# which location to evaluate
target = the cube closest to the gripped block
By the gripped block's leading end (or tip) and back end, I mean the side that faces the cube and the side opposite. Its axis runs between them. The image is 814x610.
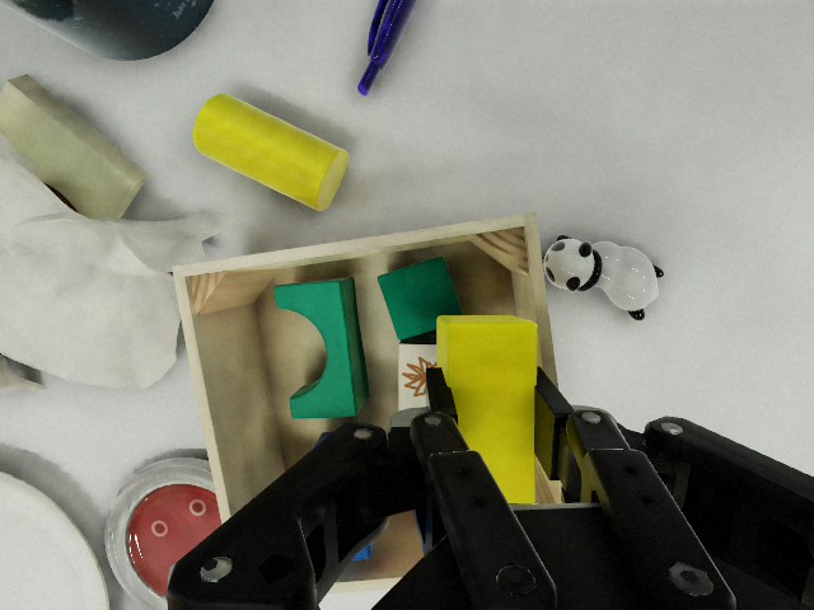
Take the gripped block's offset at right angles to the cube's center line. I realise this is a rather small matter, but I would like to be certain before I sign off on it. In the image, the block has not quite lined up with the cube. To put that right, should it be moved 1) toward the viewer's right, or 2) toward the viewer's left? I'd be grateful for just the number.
2

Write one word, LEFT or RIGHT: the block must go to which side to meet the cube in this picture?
LEFT

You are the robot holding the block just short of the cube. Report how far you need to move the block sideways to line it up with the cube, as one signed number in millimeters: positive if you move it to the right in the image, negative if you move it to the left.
-16.1 mm

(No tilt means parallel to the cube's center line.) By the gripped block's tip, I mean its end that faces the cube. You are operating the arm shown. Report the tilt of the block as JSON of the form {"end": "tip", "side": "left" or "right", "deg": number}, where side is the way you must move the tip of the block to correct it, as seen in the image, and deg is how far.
{"end": "tip", "side": "right", "deg": 5.8}

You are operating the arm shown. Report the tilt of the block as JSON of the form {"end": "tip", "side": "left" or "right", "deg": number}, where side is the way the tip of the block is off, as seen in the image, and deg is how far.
{"end": "tip", "side": "left", "deg": 5.8}

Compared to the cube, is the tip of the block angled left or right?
Left.

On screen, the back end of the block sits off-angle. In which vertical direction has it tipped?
Up

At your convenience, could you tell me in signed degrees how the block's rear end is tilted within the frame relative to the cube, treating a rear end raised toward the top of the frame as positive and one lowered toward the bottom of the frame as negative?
+2.6°

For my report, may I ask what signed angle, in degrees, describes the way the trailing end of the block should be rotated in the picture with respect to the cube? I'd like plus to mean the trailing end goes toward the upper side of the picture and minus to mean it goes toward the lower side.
-2.6°
